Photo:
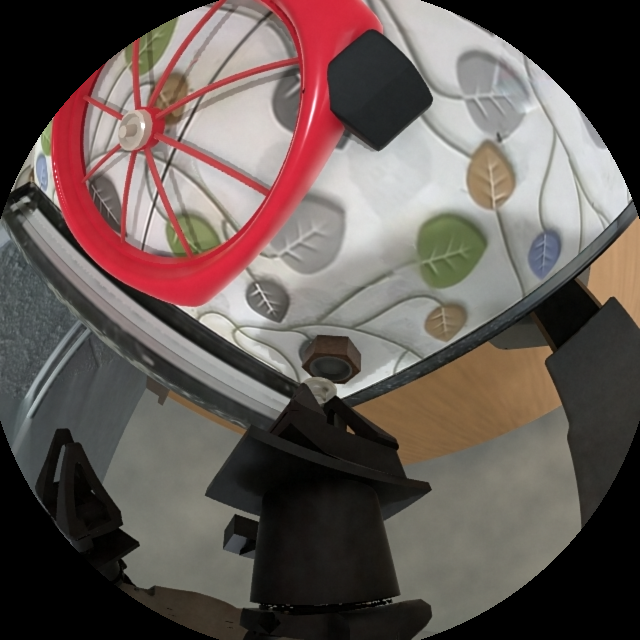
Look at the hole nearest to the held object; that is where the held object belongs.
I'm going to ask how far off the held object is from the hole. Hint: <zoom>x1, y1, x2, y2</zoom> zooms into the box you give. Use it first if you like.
<zoom>280, 340, 380, 440</zoom>
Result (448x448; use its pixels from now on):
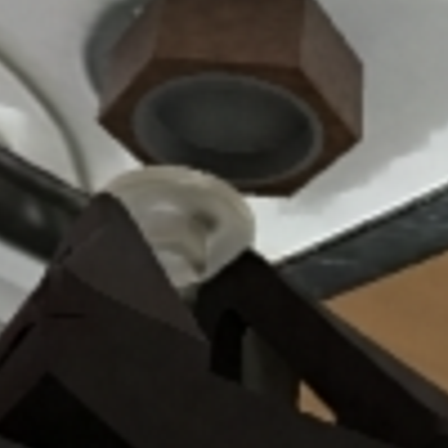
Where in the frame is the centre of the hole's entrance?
(227, 133)
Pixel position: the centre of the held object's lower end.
(175, 217)
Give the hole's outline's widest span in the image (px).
172 px
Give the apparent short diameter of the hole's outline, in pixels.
99 px
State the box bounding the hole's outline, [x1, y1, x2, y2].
[142, 80, 313, 180]
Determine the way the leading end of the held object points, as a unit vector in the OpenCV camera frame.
[0.14, -0.54, 0.83]
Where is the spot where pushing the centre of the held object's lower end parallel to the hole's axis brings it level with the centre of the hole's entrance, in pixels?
(183, 165)
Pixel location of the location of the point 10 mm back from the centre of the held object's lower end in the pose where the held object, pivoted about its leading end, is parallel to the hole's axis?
(167, 264)
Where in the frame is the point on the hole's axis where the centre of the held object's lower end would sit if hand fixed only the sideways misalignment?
(220, 188)
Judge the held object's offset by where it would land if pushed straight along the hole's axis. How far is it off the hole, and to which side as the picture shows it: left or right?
7.3 mm to the left
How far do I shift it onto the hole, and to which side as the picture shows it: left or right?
7.3 mm to the right
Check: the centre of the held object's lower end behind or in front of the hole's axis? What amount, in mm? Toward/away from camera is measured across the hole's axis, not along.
Behind, 12.3 mm
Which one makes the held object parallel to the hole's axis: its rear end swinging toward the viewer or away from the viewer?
Away
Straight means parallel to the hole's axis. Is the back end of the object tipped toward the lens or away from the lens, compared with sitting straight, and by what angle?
Toward the lens, 9°
